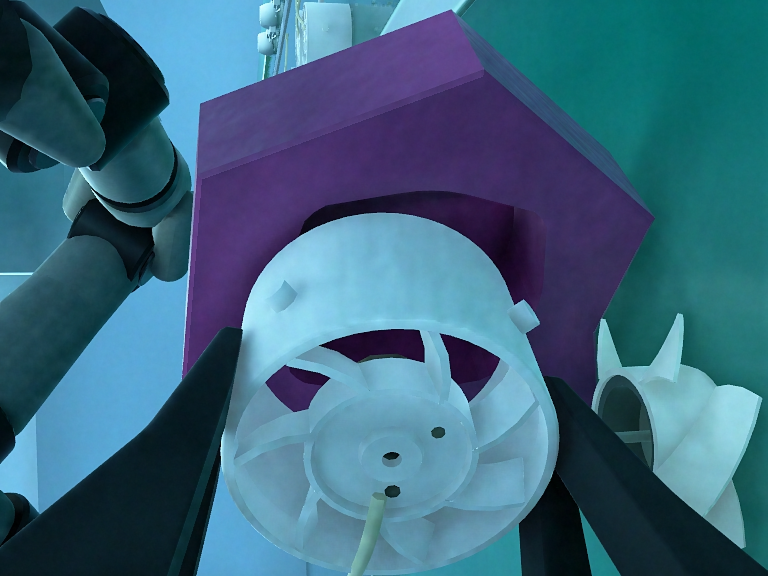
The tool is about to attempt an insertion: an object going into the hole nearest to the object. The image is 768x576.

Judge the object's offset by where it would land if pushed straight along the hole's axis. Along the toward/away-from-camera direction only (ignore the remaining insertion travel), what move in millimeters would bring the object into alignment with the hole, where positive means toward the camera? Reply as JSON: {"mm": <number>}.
{"mm": -1.4}
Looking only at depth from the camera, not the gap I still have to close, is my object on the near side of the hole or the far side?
It's on the near side.
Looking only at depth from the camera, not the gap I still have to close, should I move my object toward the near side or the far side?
Toward the far side.
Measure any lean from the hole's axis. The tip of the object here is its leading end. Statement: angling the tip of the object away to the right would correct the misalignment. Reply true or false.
false
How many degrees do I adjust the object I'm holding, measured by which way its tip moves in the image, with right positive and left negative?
-3°
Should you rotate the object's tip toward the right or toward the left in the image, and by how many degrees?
Toward the left, 3°
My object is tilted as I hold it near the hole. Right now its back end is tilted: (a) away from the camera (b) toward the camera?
b
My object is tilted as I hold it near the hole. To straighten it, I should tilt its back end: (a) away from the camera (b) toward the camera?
a
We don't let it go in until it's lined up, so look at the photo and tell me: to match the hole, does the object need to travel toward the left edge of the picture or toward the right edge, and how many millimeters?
Toward the right edge, 7.4 mm
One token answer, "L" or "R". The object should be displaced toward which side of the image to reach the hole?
R
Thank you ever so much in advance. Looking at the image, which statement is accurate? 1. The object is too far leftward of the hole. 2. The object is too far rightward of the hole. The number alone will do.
1
